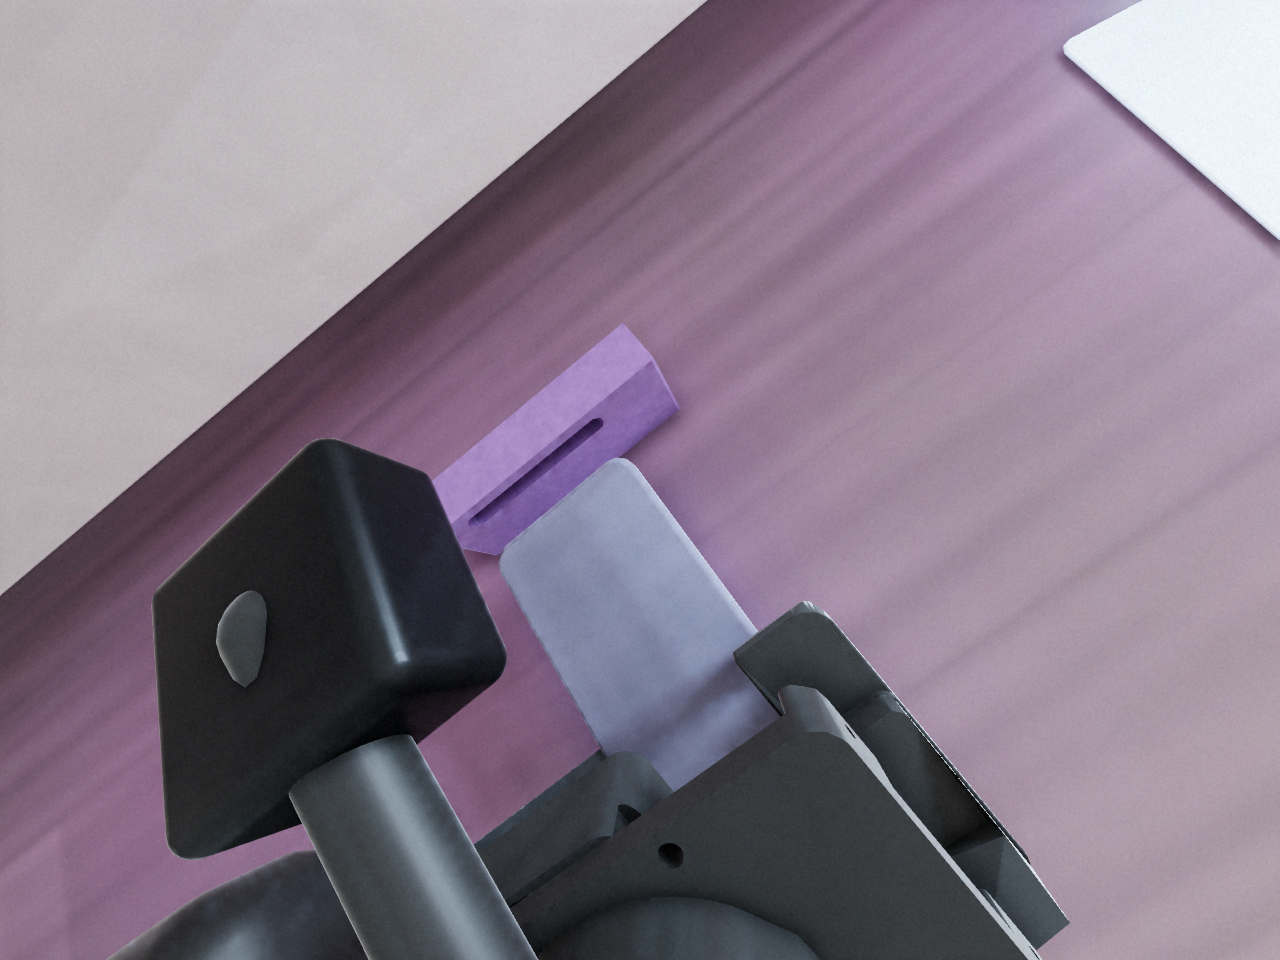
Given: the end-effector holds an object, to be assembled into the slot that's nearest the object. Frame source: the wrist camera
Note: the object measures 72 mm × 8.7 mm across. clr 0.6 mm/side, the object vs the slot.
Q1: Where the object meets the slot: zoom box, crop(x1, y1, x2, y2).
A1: crop(310, 360, 860, 910)
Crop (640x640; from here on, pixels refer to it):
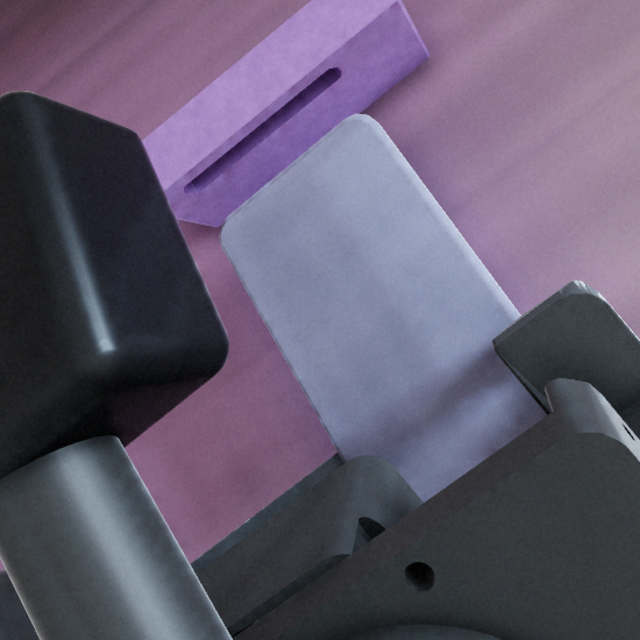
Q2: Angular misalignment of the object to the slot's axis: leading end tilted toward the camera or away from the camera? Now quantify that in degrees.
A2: toward, 4.2 degrees
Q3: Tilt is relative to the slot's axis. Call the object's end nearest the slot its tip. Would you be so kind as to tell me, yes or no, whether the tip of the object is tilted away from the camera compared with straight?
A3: No
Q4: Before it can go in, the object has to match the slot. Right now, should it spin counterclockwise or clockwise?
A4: clockwise
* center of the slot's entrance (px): (262, 132)
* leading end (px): (287, 169)
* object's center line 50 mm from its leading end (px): (364, 288)
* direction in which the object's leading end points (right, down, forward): [-0.56, -0.76, 0.32]
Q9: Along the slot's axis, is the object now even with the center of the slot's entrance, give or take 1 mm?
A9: no
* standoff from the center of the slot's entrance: 18.2 mm
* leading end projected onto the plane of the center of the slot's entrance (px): (263, 131)
